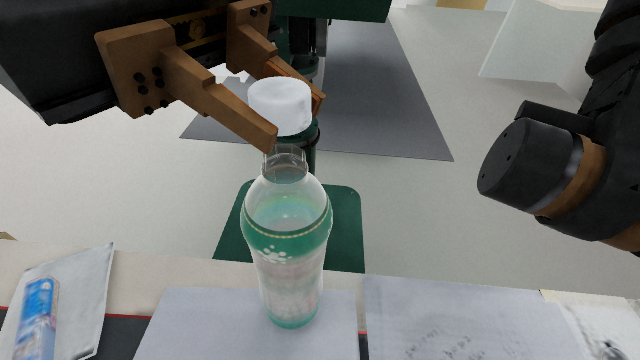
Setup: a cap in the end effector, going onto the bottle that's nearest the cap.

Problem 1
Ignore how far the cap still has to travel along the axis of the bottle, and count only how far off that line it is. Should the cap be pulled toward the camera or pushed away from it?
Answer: pulled
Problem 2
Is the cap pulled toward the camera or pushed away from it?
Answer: pushed
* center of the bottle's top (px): (284,156)
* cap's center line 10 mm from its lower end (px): (280,100)
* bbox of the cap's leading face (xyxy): [250, 104, 311, 136]
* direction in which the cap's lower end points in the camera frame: [-0.04, 0.71, 0.70]
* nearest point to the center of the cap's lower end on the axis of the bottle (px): (282,124)
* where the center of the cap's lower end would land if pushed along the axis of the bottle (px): (283,150)
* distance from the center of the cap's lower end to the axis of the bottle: 4.8 mm
